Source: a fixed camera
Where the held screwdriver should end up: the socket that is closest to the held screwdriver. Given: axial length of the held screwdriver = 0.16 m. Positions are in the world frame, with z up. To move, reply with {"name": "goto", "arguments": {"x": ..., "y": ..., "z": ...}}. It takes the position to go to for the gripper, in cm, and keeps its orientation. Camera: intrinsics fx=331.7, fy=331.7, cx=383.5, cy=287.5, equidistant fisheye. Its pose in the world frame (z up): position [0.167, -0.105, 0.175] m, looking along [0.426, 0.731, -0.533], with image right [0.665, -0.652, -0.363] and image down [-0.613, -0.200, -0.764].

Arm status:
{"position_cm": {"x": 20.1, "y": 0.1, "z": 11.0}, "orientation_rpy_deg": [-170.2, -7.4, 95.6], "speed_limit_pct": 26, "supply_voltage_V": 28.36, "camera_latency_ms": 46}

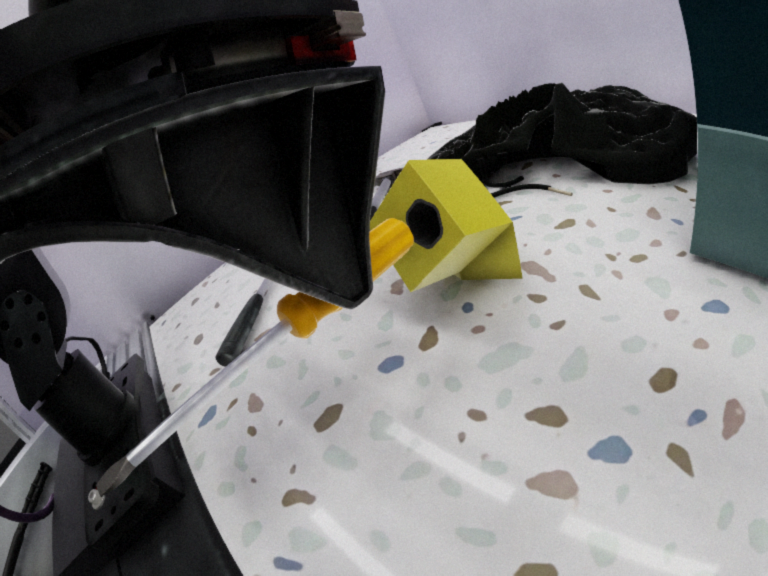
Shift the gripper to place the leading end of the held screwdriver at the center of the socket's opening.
{"name": "goto", "arguments": {"x": 21.8, "y": 0.2, "z": 10.5}}
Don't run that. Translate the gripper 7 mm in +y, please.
{"name": "goto", "arguments": {"x": 20.1, "y": 0.8, "z": 11.0}}
